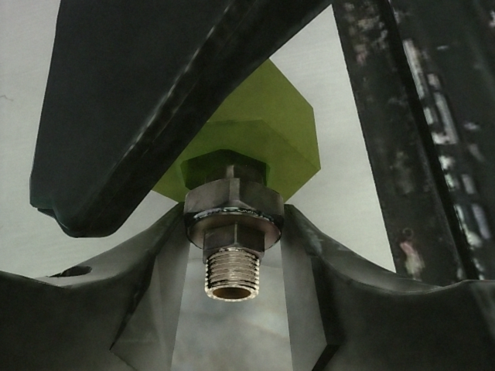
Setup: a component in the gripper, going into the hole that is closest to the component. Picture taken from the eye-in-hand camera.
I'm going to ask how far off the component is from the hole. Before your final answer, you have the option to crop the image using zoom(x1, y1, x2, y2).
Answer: zoom(90, 101, 360, 371)
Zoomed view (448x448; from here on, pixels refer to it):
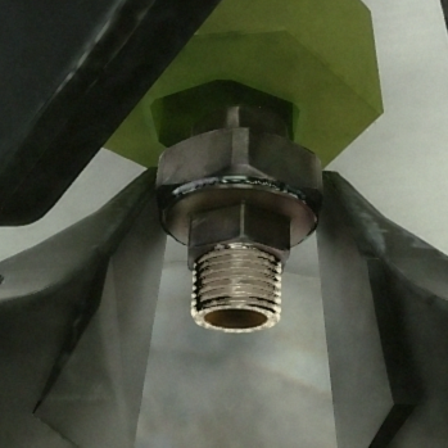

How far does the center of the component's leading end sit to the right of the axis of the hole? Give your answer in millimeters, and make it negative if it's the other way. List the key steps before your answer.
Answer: Leading end at (241, 132), hole at (225, 126)
Gap along the axis ≈ 5.0 mm
Pushed straight in, it lands at (242, 117)
Its miss has a component of 16.0 px to the right
Scale that way ≈ 3.51 px/mm
Offset = 16.0 / 3.51 = 4.6 mm
Final answer: 4.6

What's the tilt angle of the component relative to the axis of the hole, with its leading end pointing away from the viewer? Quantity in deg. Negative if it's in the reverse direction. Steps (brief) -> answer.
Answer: If it were straight, the component would be seen about 59° from end-on
It's seen about 53° from end-on
Its back end leans 59 - 53 = 6° toward the viewer, so its leading end points away from the viewer
Final answer: 6

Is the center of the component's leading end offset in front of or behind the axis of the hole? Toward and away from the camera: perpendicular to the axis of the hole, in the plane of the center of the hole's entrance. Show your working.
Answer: Leading end at (241, 132), hole at (225, 126)
Gap along the axis ≈ 5.0 mm
Pushed straight in, it lands at (242, 117)
Its miss has a component of 9.9 px toward the viewer
Scale that way ≈ 1.87 px/mm
Offset = 9.9 / 1.87 = 5.3 mm
Final answer: in front

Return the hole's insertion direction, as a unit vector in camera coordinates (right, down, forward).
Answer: [0.01, -0.86, 0.51]

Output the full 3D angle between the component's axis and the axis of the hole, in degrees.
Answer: 6°
